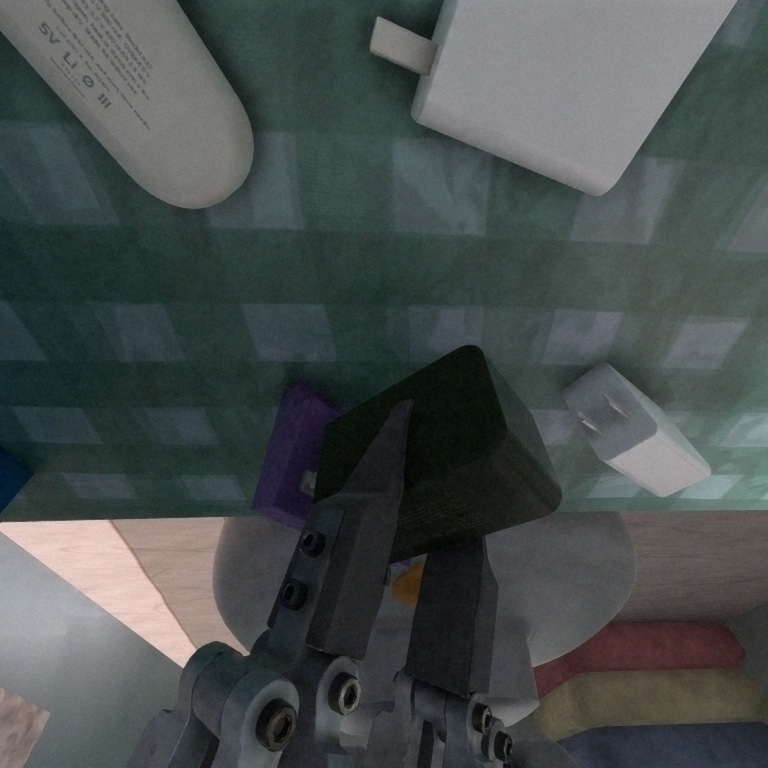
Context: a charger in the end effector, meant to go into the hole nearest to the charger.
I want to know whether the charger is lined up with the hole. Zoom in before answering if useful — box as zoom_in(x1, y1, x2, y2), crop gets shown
zoom_in(250, 340, 460, 550)
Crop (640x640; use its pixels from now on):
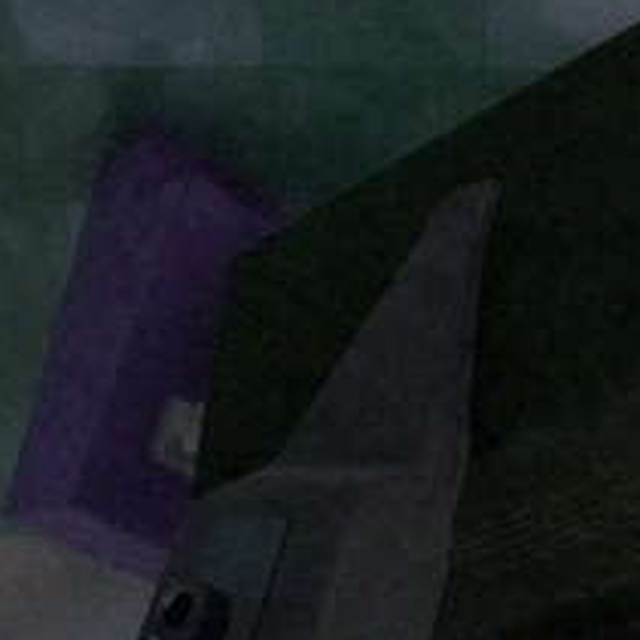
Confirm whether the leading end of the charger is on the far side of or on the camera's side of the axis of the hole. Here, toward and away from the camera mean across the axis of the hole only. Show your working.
Leading end at [223, 451], hole at [214, 451]
Gap along the axis ≈ 4.3 mm
Pushed straight in, it lands at [204, 456]
Its miss has a component of 10.8 px towards the camera
Scale that way ≈ 6.31 px/mm
Offset = 10.8 / 6.31 = 1.7 mm
So: Camera's side
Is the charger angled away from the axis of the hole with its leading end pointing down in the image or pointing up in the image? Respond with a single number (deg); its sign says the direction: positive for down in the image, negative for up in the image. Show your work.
Leading end at [223, 451]
50 mm back along its center line: [551, 298]
If it were straight, that would be at [527, 379]
The difference has a component of 76.2 px up in the image
At about 9.81 px/mm, that's 76.2 / 9.81 = 7.8 mm
Its back end leans asin(7.8 / 50) = 9° that way, so its leading end points down in the image
So: 9
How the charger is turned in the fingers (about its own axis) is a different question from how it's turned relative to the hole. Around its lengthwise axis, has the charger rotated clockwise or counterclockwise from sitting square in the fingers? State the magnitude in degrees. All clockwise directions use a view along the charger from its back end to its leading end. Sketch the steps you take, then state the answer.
Across its leading end, its midline runs from [221, 474] to [226, 429]
Square in the fingers, that would run from [220, 473] to [226, 430]
So it's rolled about 1° counterclockwise
So: 1 degree counterclockwise
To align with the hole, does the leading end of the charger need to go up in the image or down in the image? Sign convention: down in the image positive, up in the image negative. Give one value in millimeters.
-0.3
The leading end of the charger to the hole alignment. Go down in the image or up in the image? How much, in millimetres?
0.3 mm up
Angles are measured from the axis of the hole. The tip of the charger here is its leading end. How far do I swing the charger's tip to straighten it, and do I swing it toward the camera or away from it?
12°, away from the camera
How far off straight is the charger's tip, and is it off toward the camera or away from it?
12°, toward the camera
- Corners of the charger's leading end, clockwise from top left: [187, 406], [264, 452], [259, 495], [179, 450]
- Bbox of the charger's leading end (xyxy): [179, 406, 264, 495]
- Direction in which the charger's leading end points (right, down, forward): [-0.78, 0.45, 0.43]
